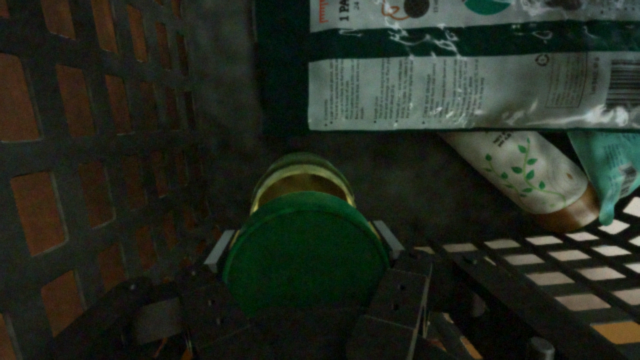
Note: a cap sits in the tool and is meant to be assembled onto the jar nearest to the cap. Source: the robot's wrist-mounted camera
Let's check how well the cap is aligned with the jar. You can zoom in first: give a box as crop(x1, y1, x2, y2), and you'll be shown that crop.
crop(190, 90, 460, 360)
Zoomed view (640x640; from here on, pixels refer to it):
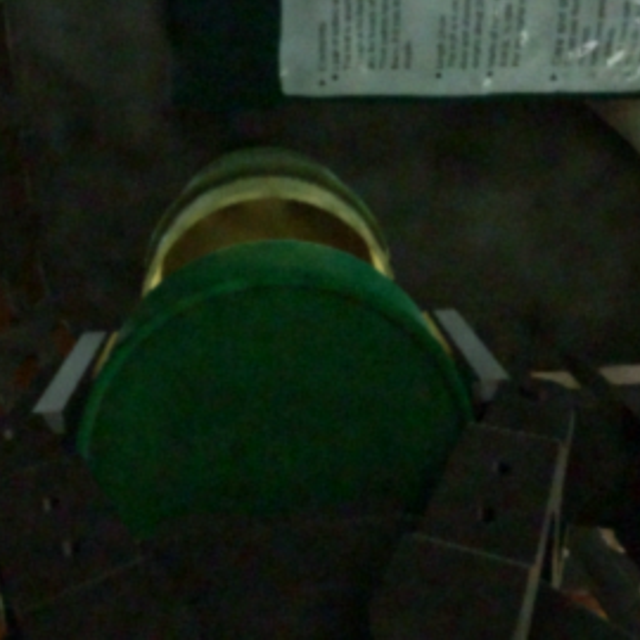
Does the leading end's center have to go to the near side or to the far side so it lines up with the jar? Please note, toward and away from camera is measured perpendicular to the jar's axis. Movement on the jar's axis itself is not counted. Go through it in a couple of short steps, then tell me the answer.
Leading end at [276, 410], jar at [271, 317]
Gap along the axis ≈ 29.9 mm
Pushed straight on, it lands at [272, 349]
Its miss has a component of 31.9 px to the far side
Scale that way ≈ 3.95 px/mm
Offset = 31.9 / 3.95 = 8.1 mm
Answer: Near side
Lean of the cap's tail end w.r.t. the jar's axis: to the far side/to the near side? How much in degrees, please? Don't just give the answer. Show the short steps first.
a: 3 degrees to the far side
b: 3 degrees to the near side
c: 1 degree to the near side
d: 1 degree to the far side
If it were straight, the cap would be seen about 28° from end-on
It's seen about 25° from end-on
Its tail end leans 28 - 25 = 3° to the near side, so its leading end points to the far side
Answer: b
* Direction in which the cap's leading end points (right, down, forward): [-0.07, -0.15, 0.99]
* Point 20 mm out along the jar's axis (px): [273, 351]
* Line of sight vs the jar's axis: 21 degrees
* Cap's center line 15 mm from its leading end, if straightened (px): [279, 452]
